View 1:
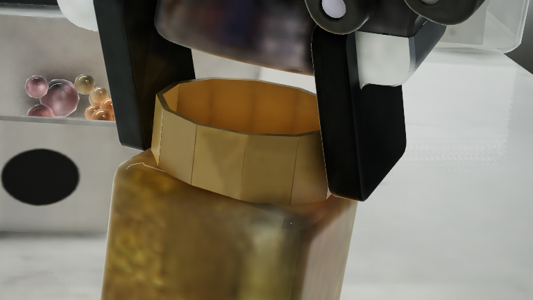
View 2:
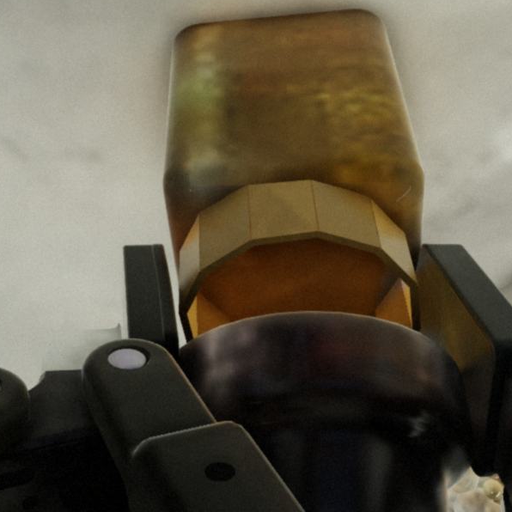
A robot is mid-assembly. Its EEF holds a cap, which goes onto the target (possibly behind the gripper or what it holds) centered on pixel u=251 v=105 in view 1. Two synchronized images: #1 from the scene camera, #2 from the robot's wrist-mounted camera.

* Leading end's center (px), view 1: [263, 57]
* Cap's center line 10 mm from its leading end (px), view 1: [273, 9]
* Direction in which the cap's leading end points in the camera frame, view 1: [-0.20, 0.97, 0.16]
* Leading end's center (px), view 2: [305, 379]
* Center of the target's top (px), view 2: [299, 320]
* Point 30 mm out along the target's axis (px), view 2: [318, 480]
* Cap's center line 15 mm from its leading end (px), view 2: [312, 470]
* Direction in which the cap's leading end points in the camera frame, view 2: [0.06, -0.76, 0.65]
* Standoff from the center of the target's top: 9.3 mm
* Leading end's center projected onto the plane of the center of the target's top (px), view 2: [300, 335]
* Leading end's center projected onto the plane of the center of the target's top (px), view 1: [258, 101]
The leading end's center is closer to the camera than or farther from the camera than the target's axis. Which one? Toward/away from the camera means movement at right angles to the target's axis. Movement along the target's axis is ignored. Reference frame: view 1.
Farther
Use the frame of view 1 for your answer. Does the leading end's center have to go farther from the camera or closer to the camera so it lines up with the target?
Closer
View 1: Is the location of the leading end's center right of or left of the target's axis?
Right
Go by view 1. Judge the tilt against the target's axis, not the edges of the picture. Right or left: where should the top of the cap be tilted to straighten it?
left
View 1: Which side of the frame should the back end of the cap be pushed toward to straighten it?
Left
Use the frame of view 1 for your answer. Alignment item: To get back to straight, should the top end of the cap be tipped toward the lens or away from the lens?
The top end should be tipped 9° toward the lens.
